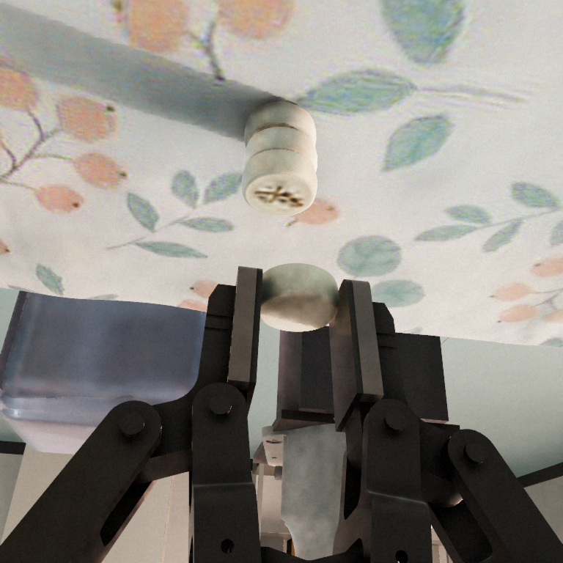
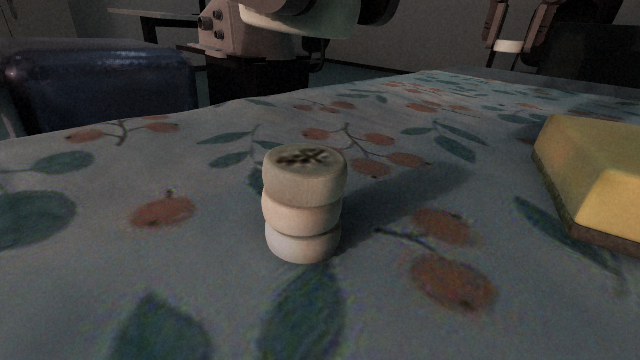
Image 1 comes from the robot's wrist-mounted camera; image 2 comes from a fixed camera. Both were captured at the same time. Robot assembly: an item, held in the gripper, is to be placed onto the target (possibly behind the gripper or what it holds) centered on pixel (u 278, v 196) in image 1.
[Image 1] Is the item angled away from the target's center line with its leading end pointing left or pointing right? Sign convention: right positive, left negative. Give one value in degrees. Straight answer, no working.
-0.7

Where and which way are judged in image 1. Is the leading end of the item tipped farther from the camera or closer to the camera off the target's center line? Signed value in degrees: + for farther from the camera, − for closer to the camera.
4.4
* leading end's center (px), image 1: (296, 284)
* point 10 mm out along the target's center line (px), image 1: (277, 221)
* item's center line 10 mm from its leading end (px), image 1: (296, 313)
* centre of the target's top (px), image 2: (306, 156)
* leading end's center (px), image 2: (297, 30)
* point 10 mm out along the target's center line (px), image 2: (308, 123)
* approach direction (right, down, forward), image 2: [-0.08, 0.88, 0.47]
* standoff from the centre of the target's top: 32.3 mm
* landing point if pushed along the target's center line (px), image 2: (292, 164)
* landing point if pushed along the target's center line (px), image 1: (299, 197)

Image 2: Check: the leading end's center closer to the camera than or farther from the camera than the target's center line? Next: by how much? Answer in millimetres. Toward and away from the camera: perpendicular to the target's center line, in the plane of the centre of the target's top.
5.7 mm closer
